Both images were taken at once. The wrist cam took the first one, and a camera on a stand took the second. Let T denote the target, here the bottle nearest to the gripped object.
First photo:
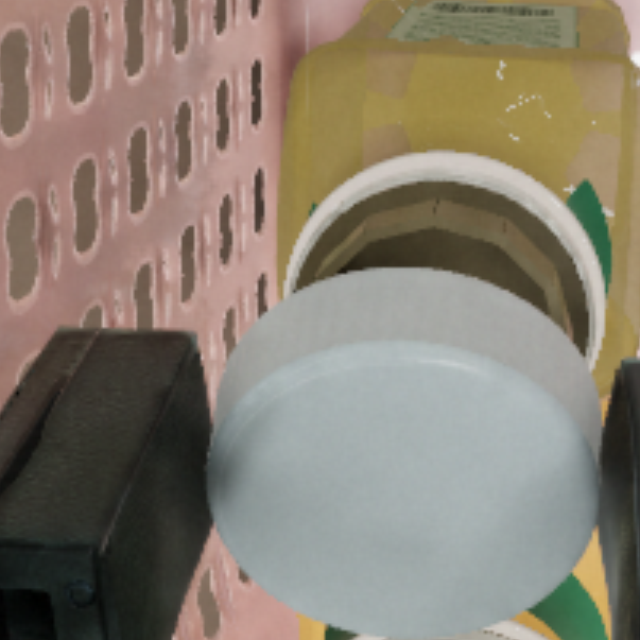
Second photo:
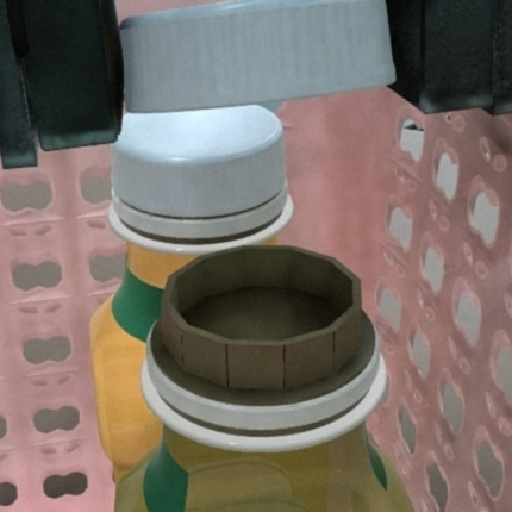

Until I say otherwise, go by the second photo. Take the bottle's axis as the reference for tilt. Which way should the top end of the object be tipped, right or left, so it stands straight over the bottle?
It should be tipped right.
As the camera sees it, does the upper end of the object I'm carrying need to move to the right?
Yes
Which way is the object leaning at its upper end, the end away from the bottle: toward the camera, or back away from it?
Back away from it
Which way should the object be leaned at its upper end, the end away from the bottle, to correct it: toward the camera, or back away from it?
Toward the camera
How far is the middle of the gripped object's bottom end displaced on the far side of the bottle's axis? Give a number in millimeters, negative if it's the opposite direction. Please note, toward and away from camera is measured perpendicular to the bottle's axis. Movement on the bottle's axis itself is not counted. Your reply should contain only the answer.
-3
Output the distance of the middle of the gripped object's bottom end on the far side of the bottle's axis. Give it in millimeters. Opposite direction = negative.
-3
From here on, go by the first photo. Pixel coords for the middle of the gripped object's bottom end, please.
[408, 424]
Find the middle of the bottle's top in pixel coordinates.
[432, 348]
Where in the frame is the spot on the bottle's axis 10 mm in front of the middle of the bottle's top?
[425, 376]
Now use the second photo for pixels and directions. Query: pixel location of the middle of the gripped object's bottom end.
[260, 96]
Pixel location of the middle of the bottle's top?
[262, 289]
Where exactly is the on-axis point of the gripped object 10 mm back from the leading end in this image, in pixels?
[252, 26]
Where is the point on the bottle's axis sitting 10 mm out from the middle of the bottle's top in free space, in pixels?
[261, 235]
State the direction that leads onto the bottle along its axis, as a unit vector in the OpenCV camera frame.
[0.01, 0.88, 0.48]
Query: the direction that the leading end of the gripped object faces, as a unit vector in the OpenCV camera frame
[0.11, 0.97, 0.21]
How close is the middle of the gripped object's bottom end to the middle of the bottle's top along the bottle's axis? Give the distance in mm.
34 mm
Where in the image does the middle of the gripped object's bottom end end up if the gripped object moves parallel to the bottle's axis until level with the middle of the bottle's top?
[263, 300]
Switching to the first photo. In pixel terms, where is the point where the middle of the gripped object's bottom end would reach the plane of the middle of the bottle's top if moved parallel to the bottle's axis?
[436, 322]
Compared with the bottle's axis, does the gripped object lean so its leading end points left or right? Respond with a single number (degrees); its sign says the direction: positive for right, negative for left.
-6.6
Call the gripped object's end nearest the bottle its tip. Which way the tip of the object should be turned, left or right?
It should be turned to the right.
